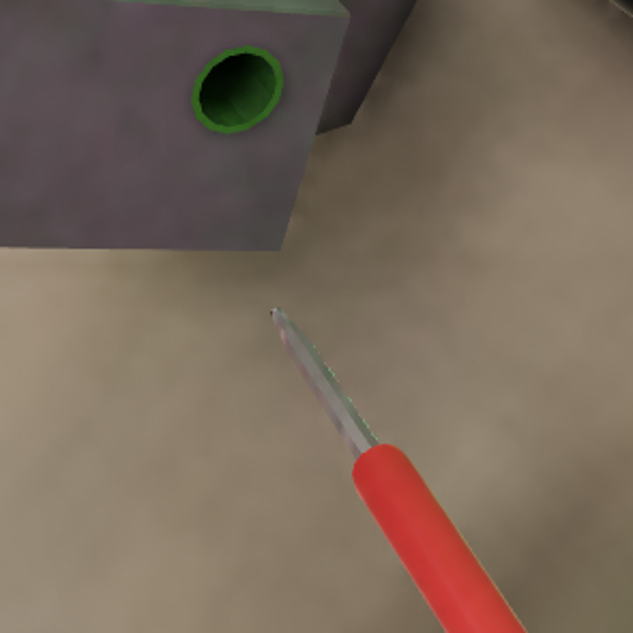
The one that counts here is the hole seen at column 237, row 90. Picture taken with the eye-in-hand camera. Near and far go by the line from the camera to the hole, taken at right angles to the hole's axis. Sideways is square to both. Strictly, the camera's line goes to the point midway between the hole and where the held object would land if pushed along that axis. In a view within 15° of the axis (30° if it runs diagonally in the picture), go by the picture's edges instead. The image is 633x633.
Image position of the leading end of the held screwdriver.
[276, 311]
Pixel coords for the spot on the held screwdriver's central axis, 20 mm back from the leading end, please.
[368, 451]
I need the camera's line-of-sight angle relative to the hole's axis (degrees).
37
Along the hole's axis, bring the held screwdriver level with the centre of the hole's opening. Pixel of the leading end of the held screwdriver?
[202, 209]
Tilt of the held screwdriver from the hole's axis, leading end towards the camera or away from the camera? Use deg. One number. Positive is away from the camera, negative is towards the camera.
2
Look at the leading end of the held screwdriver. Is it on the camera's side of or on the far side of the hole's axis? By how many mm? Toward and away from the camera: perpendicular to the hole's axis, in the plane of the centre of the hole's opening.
8.3 mm to the far side
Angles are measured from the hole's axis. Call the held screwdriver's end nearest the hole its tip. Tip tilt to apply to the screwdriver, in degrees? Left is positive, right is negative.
+2°
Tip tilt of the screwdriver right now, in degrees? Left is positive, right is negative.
-2°
